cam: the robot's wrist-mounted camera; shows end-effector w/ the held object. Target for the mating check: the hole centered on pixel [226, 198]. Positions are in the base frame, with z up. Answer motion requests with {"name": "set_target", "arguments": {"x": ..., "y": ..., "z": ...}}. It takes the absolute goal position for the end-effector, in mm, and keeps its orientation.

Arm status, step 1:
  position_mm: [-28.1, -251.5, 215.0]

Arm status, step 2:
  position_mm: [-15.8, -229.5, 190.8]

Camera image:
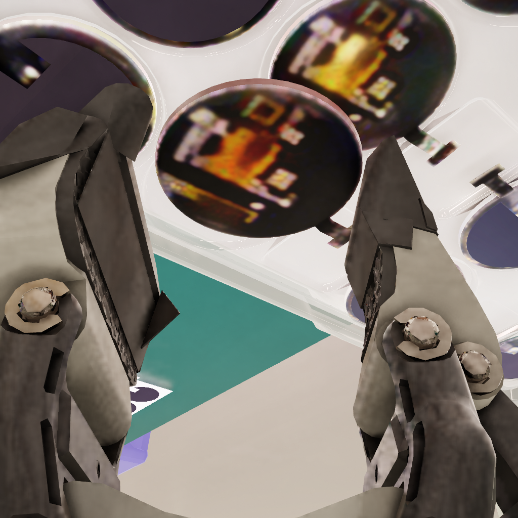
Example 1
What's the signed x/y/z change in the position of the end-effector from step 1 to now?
[12.3, 22.0, -24.2]

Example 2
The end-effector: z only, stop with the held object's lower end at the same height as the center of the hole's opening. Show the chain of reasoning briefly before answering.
Now at [-15.8, -229.5, 190.8]
Move by [0.0, 0.0, -22.4]
x: -15.8 + 0.0 = -15.8
y: -229.5 + 0.0 = -229.5
z: 190.8 - 22.4 = 168.4
So: {"name": "set_target", "arguments": {"x": -15.8, "y": -229.5, "z": 168.4}}
